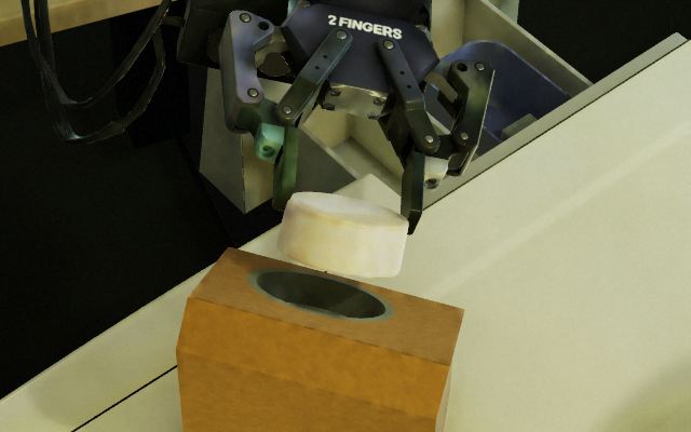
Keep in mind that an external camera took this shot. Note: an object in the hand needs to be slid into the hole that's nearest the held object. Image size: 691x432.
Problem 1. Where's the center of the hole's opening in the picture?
[320, 294]
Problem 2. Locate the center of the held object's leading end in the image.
[337, 260]
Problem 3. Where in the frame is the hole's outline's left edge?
[256, 278]
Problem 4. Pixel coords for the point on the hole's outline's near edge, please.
[316, 311]
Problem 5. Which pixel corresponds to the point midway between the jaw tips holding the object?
[346, 220]
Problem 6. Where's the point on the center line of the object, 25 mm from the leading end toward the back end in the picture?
[348, 211]
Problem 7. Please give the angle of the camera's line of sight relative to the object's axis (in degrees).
77°
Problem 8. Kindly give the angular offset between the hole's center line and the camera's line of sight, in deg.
75°
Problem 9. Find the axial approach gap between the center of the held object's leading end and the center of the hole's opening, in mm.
18.0 mm
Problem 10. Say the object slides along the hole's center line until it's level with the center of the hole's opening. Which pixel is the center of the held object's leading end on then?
[328, 294]
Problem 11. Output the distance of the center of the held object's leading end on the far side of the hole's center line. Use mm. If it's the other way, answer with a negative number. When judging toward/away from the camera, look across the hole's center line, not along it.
2.7
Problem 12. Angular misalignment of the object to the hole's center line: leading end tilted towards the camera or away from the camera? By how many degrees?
Towards, 1°
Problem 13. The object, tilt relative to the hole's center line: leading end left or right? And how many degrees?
Right, 1°
